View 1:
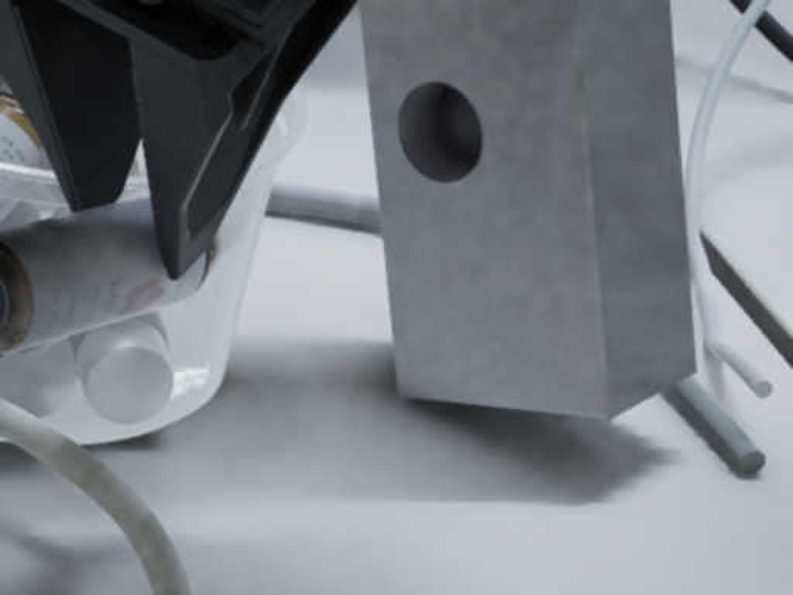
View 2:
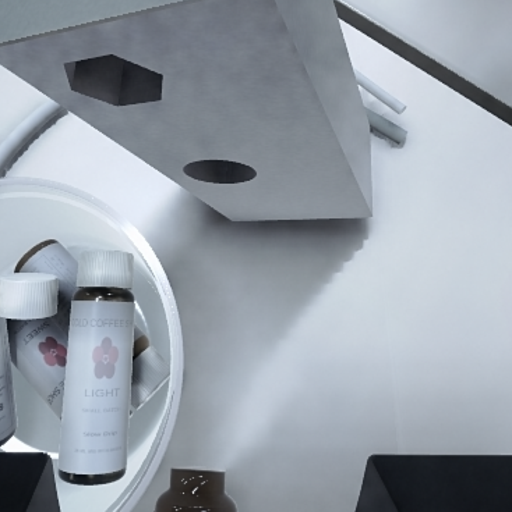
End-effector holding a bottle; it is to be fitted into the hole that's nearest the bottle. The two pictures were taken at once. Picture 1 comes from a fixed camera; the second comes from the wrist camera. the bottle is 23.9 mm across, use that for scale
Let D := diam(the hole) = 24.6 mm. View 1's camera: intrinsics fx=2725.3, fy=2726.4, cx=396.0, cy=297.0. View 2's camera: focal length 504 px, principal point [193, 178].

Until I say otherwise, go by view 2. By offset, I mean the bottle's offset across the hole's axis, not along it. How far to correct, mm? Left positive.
-0.6 mm
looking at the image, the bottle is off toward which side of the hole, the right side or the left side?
the left side
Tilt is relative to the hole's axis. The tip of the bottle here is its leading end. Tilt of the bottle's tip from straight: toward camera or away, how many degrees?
Away, 5°
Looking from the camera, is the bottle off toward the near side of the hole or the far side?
Far side
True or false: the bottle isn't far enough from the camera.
False
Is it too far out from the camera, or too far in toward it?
Too far out from the camera, 6.2 mm.
